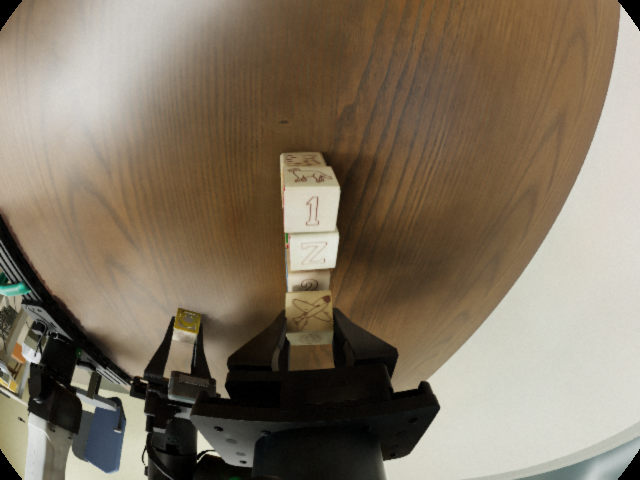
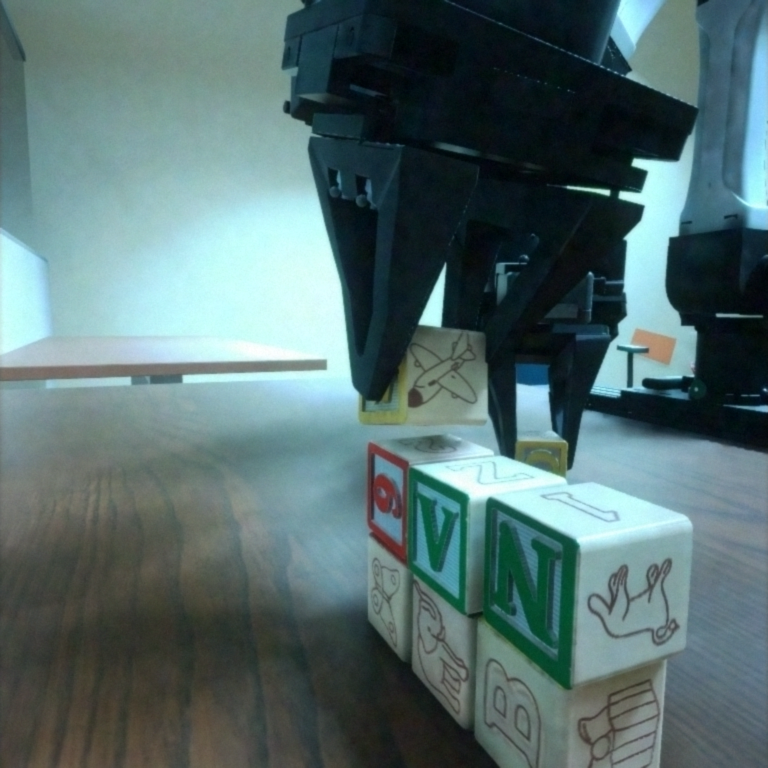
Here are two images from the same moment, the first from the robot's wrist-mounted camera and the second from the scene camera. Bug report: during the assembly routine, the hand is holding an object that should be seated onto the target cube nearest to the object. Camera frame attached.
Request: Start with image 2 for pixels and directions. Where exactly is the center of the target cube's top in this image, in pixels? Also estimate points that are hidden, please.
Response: (429, 444)
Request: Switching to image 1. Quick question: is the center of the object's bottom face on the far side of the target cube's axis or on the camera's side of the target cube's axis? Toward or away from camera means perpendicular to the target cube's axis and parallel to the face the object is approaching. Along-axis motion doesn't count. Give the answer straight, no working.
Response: Far side
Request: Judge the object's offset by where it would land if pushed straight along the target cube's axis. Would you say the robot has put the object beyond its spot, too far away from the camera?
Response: Yes
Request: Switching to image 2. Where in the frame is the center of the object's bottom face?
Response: (420, 425)
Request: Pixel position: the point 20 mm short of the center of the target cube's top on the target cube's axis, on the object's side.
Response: (430, 381)
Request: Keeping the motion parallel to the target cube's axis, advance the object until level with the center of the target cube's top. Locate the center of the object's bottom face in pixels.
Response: (420, 440)
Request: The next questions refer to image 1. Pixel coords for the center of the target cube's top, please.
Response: (308, 289)
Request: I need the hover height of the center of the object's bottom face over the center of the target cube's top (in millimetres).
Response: 5.2 mm
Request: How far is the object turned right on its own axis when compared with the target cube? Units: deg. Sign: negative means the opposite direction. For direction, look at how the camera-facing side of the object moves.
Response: -5
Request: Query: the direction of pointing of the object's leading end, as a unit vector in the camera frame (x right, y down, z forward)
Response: [-0.04, -0.77, 0.64]
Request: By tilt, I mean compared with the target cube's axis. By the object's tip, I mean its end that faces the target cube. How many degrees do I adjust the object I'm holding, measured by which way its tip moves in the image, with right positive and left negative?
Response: -6°
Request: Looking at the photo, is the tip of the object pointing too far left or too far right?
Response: It's pointing too far right.
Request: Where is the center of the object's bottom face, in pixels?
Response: (309, 299)
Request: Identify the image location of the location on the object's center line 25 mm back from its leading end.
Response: (310, 332)
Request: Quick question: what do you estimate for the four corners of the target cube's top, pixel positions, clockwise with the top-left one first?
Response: (287, 276), (331, 274), (327, 299), (288, 302)
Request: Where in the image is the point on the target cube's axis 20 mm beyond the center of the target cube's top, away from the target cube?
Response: (312, 311)
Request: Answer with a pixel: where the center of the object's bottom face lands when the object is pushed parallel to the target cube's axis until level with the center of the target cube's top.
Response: (308, 294)
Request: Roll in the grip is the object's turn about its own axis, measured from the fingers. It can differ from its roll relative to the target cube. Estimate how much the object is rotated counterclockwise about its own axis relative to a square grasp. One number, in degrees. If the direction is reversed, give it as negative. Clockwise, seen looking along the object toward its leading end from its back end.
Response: 1
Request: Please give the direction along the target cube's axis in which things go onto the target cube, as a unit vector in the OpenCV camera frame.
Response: [-0.15, -0.64, 0.75]
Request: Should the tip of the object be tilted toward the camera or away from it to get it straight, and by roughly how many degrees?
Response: Away from the camera, 10°
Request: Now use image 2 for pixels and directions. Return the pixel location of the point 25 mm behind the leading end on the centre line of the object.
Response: (421, 348)
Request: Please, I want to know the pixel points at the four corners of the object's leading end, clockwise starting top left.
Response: (357, 424), (404, 423), (487, 426), (433, 426)
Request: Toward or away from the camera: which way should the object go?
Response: Toward the camera
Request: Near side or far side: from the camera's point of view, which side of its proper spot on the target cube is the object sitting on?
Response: Far side
